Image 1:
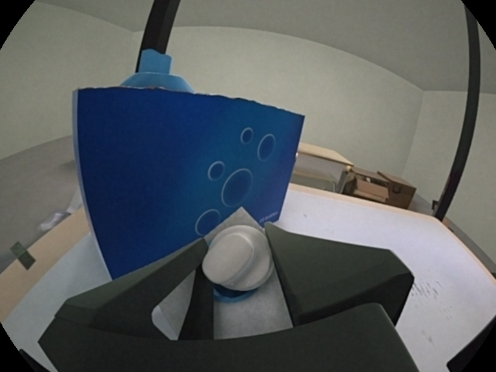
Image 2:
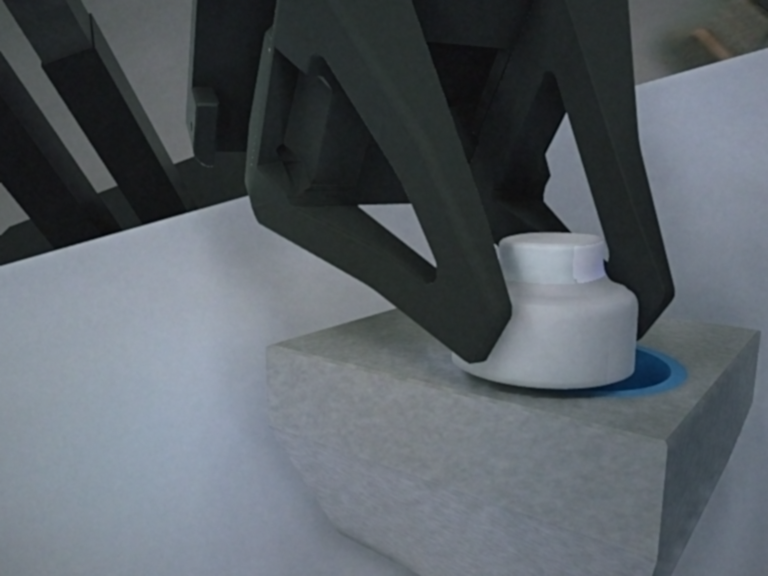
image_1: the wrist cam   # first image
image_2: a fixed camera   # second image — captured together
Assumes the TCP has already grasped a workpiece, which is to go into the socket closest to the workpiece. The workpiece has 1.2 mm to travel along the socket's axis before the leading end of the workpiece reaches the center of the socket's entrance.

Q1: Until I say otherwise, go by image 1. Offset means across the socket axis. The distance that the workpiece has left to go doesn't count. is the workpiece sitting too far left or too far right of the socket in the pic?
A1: too far right
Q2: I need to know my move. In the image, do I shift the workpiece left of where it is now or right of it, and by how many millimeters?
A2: Left of it, 9 mm
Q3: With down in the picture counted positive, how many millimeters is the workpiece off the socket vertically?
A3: -3 mm
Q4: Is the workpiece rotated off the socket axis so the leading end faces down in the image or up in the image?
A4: Up
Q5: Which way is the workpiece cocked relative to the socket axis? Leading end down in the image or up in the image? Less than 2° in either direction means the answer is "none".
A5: none
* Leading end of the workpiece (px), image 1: [243, 260]
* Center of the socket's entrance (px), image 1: [228, 267]
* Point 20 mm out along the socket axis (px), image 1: [216, 260]
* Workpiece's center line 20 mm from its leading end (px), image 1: [234, 253]
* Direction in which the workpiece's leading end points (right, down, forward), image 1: [0.19, 0.52, 0.83]
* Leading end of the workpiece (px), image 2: [540, 362]
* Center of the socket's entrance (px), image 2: [574, 360]
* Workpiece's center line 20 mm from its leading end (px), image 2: [544, 258]
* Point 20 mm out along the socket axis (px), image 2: [580, 261]
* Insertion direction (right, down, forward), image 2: [-0.01, 0.98, 0.19]
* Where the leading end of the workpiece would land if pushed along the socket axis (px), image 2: [539, 368]
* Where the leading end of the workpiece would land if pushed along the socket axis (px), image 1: [244, 261]
